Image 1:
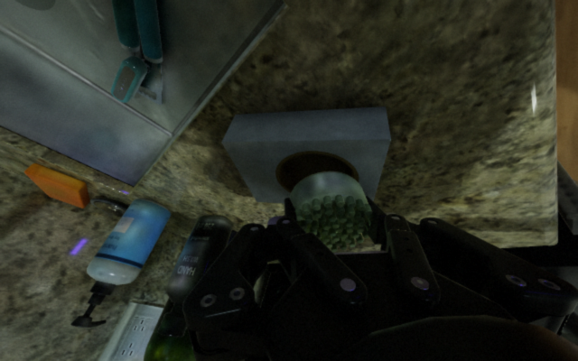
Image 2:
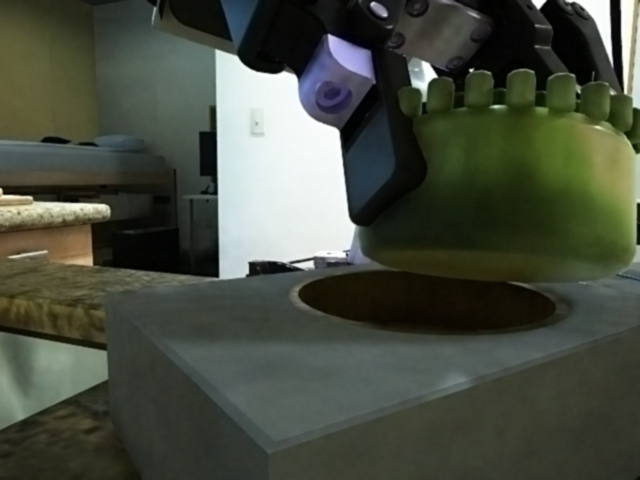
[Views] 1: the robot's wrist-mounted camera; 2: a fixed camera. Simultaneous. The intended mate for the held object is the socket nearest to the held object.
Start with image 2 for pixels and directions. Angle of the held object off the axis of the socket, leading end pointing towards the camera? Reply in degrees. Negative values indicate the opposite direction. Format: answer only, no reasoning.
17
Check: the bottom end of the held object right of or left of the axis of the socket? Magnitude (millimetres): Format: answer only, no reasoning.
right, 14.7 mm
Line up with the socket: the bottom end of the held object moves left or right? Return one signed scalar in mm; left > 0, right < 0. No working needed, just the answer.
14.7
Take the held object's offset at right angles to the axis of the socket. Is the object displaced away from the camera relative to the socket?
No
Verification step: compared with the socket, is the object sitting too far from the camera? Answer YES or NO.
NO
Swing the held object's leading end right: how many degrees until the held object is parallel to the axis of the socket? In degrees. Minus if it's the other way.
1
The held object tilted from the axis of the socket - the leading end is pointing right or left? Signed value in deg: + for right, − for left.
-1
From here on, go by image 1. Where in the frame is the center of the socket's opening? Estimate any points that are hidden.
(315, 179)
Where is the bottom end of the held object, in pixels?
(324, 196)
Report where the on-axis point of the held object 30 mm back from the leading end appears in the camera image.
(330, 226)
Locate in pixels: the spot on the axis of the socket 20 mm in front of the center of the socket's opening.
(313, 200)
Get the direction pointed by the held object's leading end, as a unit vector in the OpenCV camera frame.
[-0.03, -0.67, 0.74]
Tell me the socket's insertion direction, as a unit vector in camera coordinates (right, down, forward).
[0.17, -0.81, 0.57]
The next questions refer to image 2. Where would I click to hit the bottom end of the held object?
(484, 269)
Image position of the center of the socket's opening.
(420, 293)
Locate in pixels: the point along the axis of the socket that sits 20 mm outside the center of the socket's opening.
(423, 214)
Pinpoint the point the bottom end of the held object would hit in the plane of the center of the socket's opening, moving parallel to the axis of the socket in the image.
(482, 301)
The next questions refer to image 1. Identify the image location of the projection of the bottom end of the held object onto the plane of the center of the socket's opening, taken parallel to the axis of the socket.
(325, 189)
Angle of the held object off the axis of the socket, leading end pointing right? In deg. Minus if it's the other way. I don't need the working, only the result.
-12
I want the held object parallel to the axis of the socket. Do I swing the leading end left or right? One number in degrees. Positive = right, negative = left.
12
